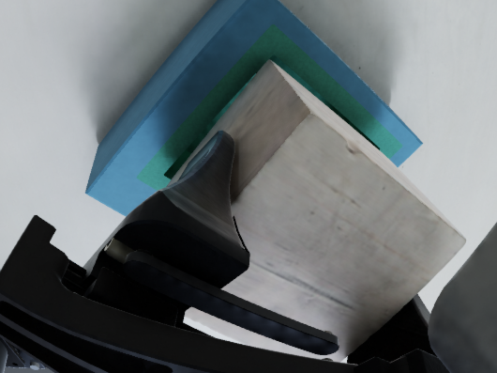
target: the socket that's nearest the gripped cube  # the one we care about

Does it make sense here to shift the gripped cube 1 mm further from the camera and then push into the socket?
Not yet. Tilt the gripped cube's rear end 10° further from the camera, pivoting on its leading end. Then make that move, and guide it straight in.
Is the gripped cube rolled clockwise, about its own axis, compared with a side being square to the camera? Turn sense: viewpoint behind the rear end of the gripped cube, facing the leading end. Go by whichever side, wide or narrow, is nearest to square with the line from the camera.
no
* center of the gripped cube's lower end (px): [279, 172]
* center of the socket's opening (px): [276, 162]
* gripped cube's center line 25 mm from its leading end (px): [289, 196]
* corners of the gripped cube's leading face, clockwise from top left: [268, 57], [386, 156], [288, 262], [165, 186]
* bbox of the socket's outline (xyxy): [163, 54, 380, 242]
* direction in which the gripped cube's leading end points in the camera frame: [-0.16, -0.32, 0.93]
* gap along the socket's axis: 10 mm
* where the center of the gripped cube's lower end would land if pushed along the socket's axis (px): [275, 160]
